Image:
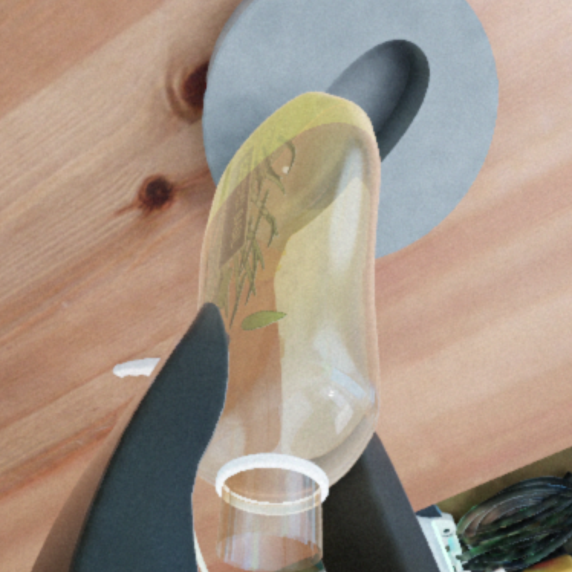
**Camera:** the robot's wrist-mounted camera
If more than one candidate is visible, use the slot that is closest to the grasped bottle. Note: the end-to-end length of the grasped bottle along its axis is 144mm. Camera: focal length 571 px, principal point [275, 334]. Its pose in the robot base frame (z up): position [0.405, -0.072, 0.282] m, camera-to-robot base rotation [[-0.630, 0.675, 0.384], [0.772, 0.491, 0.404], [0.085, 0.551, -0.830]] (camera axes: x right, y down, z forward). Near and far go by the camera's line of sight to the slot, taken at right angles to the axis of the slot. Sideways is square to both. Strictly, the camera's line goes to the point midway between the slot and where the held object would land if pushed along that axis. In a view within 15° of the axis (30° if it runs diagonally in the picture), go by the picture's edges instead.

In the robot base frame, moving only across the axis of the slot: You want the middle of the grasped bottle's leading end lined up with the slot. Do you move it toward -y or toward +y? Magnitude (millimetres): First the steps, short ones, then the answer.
Move to the right ≈ 28.3 mm, along [-0.94, 0.35, 0.00]
Move further from the camera ≈ 10.5 mm, along [0.35, 0.94, 0.00]
y: 28.3 × 0.35 + 10.5 × 0.94 = 19.8 mm
So: 19.8 mm +y
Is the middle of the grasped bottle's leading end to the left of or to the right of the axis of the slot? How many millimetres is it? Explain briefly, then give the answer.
Leading end at [286, 166], slot at [351, 131]
Gap along the axis ≈ 27.4 mm
Pushed straight in, it lands at [279, 145]
Its miss has a component of 70.6 px to the left
Scale that way ≈ 2.5 px/mm
Offset = 70.6 / 2.5 = 28.2 mm
So: 28.2 mm left
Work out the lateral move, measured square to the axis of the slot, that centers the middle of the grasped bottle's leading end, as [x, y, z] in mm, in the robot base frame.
[-22.9, 19.6, 0.0]
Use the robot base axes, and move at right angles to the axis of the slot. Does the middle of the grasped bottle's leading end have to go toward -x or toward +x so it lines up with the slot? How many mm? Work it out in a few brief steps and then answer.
Move to the right ≈ 28.3 mm, along [-0.94, 0.35, 0.00]
Move further from the camera ≈ 10.5 mm, along [0.35, 0.94, 0.00]
x: 28.3 × -0.94 + 10.5 × 0.35 = -22.9 mm
So: 22.9 mm -x
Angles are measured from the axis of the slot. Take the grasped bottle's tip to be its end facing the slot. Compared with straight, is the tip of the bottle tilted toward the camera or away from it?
The tip is tilted 9° toward the camera.
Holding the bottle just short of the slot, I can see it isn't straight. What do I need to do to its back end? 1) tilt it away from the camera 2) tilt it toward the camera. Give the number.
2
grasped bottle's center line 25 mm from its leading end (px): [284, 205]
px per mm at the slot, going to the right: 2.5
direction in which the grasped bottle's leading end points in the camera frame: [0.05, -0.74, 0.67]
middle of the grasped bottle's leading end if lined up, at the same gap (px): [366, 149]
